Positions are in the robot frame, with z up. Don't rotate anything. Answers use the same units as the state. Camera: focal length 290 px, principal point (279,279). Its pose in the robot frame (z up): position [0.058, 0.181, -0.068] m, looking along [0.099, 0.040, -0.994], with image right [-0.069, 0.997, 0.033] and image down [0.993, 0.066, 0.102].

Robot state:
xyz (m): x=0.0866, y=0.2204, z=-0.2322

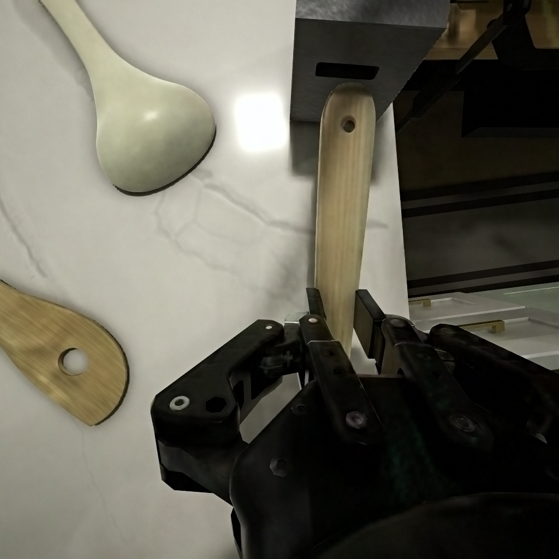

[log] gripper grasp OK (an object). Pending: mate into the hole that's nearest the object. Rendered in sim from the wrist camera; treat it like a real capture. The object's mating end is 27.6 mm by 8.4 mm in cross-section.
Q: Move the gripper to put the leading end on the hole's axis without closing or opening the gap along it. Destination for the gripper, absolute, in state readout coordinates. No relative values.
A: x=0.0866, y=0.2173, z=-0.2308
